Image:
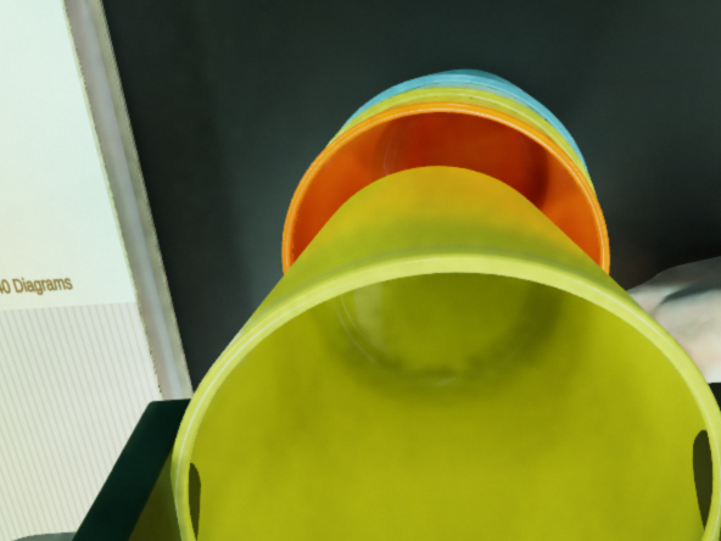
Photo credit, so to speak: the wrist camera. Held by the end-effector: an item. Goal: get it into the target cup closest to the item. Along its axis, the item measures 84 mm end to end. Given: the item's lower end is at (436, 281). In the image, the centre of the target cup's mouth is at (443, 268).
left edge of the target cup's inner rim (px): (290, 238)
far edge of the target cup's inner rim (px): (418, 400)
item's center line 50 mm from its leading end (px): (444, 393)
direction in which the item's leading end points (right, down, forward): [-0.02, -0.41, 0.91]
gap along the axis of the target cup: 7.2 mm
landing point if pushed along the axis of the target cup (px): (438, 269)
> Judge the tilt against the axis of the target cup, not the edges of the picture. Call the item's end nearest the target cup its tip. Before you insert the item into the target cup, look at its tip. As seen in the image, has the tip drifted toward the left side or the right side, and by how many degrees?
The left side, 6 degrees
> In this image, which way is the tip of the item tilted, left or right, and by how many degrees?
Left, 6 degrees
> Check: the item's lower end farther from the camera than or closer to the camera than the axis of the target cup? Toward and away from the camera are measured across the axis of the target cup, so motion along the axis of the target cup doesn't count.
farther
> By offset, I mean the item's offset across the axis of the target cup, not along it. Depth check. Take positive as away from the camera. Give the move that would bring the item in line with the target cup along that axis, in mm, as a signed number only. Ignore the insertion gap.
-0.7
